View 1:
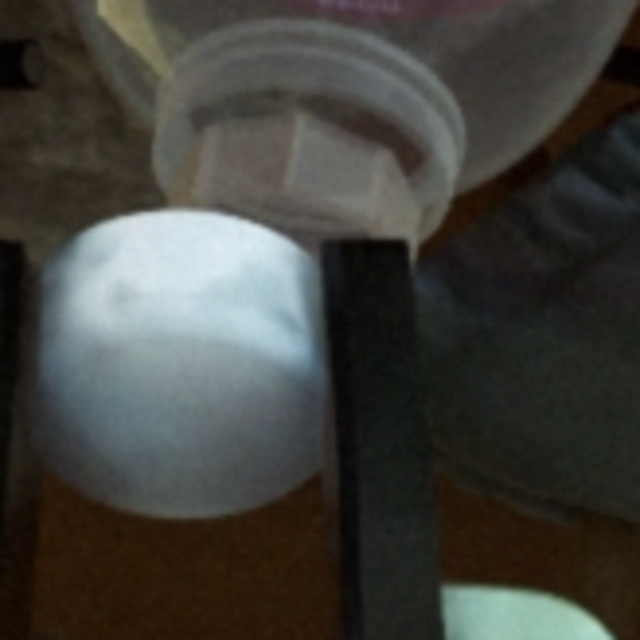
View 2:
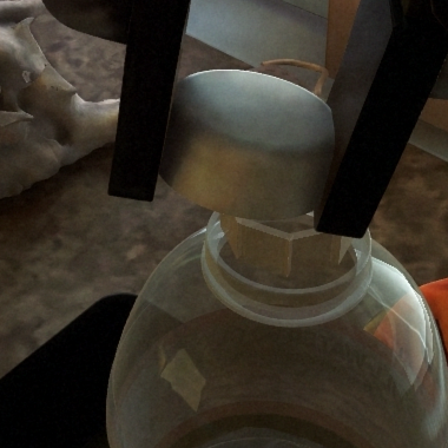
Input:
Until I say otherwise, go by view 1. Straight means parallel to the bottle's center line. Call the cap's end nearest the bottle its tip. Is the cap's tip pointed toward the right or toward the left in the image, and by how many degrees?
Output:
Toward the left, 9°
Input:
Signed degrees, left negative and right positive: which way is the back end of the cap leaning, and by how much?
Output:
+9°
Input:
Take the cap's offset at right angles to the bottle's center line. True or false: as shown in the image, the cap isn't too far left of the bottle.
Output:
False
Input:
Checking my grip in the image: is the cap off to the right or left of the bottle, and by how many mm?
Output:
Left, 7 mm
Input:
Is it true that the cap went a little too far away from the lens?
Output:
Yes
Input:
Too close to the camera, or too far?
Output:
Too far.
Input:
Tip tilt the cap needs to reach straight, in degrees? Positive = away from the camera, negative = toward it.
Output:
-10°
